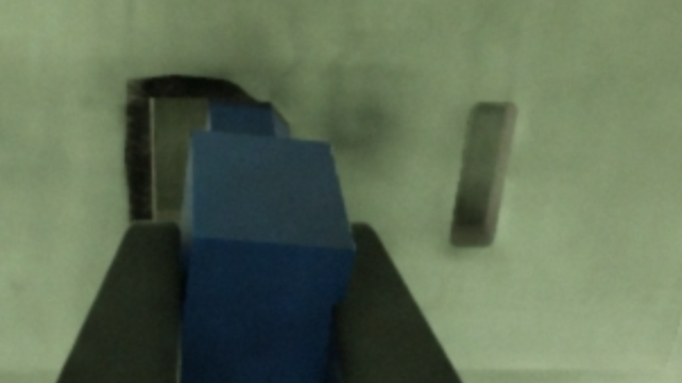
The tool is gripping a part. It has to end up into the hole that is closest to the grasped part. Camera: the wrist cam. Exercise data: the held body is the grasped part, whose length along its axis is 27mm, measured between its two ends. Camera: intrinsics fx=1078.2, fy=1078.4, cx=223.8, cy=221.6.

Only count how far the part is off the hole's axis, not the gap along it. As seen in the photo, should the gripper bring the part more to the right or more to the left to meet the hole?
It should bring it more to the left.

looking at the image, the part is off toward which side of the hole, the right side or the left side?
the right side

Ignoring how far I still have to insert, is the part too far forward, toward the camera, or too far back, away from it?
It's too far forward.
